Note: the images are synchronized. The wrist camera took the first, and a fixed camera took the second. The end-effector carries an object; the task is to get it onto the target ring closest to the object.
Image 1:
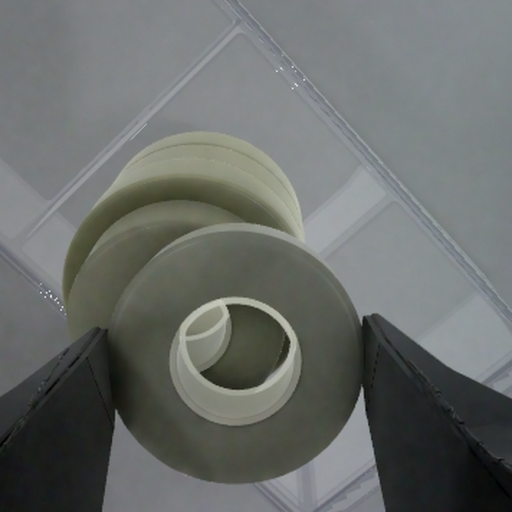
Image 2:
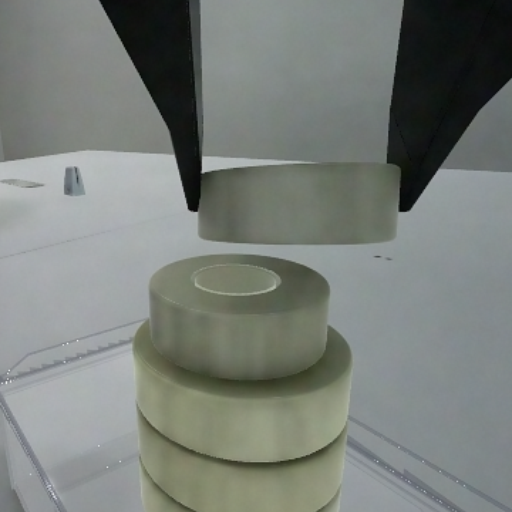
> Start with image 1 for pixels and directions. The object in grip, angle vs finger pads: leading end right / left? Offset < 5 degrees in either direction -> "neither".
neither

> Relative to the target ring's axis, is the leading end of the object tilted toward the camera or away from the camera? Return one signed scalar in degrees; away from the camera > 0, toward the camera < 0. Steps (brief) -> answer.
If it were straight, the object would be seen about 26° from end-on
It's seen about 14° from end-on
Its tail end leans 26 - 14 = 12° toward the camera, so its leading end points away from the camera
So: 12

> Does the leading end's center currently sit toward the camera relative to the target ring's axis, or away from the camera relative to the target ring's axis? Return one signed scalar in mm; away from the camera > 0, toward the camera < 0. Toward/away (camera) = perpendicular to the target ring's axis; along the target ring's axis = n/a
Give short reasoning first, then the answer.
Image 1: leading end at (238, 338), target ring at (176, 327)
Image 2: leading end at (289, 239), target ring at (234, 278)
Let g be the gap along the axis, d the offset away from image 1's camera, and s the offset to the right in image 1
s ≈ 13.2 mm
In image 1 it looks -0.6 mm out along the axis: 0.44 g + 0.9 d - 0.08 s = -0.6
In image 2 it looks 10.6 mm out along the axis: 0.94 g - 0.35 d - 0.06 s = 10.6
Solving: g = 10.4 mm, d = -4.6 mm
So: -4.6

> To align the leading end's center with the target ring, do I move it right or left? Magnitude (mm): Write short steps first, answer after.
Leading end at (238, 338), target ring at (176, 327)
Gap along the axis ≈ 10.5 mm
Pushed straight on, it lands at (239, 317)
Its miss has a component of 61.4 px right
Scale that way ≈ 4.66 px/mm
Offset = 61.4 / 4.66 = 13.2 mm
So: 13.2 mm left
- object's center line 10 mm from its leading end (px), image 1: (236, 351)
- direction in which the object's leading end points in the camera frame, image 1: [-0.03, -0.13, 0.99]
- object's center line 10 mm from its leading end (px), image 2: (290, 201)
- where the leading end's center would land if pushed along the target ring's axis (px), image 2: (287, 276)
